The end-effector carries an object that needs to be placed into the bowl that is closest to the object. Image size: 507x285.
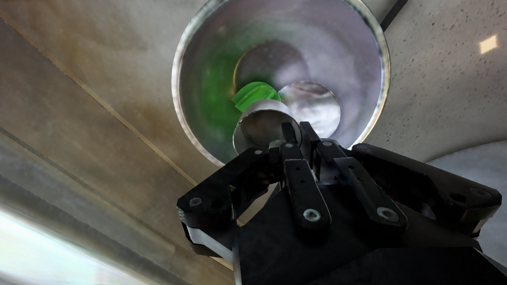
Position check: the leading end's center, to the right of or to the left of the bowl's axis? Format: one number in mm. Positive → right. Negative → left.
-12.7
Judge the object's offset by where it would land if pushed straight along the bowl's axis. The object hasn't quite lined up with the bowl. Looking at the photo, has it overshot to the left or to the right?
It has overshot to the left.
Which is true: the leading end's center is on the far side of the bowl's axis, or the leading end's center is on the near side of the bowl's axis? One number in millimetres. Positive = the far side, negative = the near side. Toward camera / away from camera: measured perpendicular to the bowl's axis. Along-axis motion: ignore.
7.2
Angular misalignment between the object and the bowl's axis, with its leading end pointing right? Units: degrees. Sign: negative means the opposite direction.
-1.1
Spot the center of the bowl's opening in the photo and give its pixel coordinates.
(278, 105)
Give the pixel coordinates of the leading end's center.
(266, 123)
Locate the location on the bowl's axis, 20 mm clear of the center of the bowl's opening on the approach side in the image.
(280, 114)
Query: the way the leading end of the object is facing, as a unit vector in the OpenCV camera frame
[0.01, -0.52, 0.85]
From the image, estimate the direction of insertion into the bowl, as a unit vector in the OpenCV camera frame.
[0.02, -0.54, 0.84]
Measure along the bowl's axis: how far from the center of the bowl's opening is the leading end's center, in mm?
19.0 mm
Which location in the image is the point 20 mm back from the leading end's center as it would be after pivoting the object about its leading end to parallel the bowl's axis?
(267, 134)
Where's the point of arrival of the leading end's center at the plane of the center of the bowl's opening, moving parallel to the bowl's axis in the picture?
(266, 114)
